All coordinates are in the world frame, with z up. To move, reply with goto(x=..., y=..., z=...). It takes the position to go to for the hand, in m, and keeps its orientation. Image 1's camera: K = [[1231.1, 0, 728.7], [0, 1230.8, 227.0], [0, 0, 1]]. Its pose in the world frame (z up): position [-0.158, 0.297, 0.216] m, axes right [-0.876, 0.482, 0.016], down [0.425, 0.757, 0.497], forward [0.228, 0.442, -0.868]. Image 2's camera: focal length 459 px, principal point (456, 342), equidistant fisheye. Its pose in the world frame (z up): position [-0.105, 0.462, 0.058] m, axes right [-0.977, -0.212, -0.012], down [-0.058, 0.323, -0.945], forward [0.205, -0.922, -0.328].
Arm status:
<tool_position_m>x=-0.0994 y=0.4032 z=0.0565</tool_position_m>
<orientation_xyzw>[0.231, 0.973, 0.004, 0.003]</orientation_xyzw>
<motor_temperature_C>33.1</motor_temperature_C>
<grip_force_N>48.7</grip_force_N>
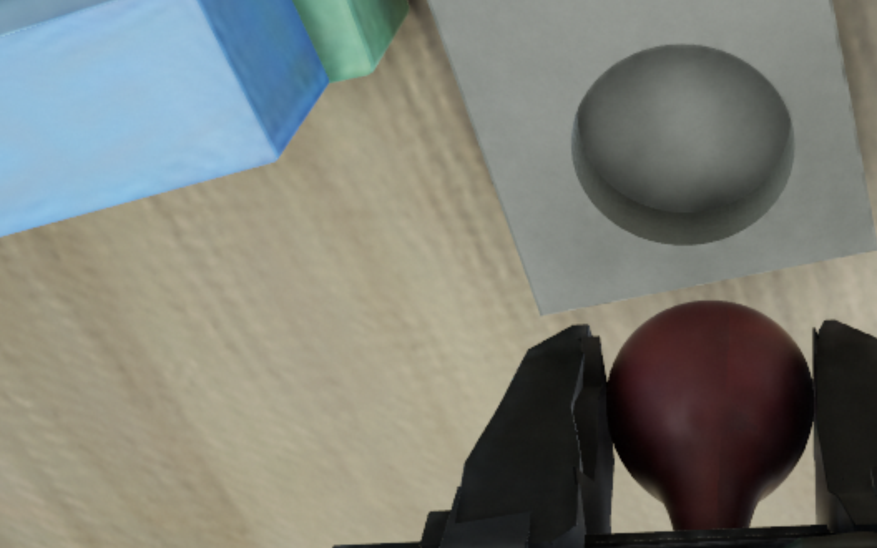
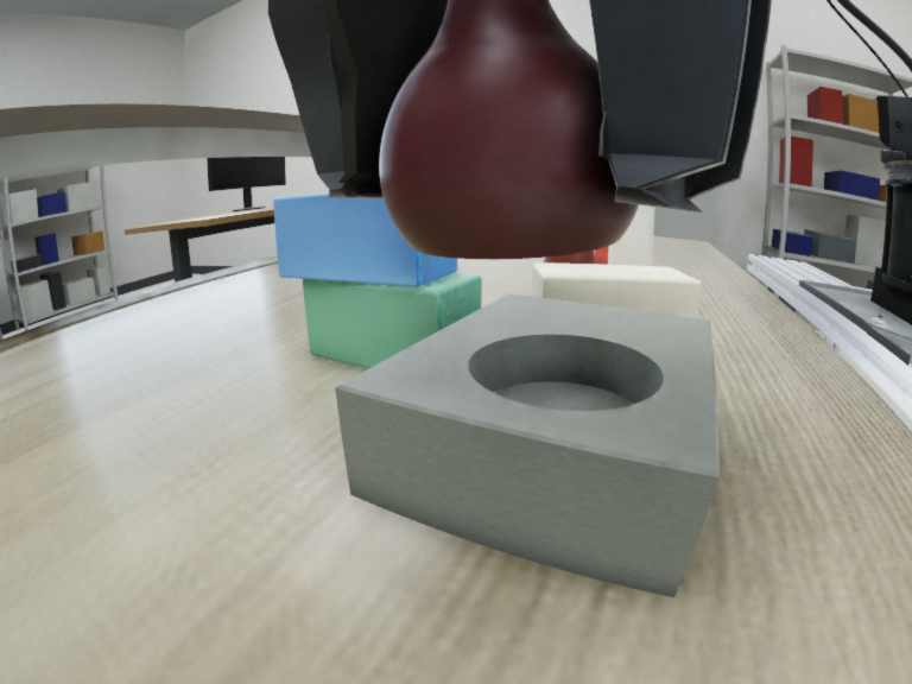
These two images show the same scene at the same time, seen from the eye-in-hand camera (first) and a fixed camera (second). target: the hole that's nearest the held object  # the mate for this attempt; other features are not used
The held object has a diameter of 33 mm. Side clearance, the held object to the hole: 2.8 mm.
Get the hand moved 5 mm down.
goto(x=-0.0994, y=0.4032, z=0.0515)

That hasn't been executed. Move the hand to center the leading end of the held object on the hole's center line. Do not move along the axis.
goto(x=-0.1079, y=0.3786, z=0.0565)
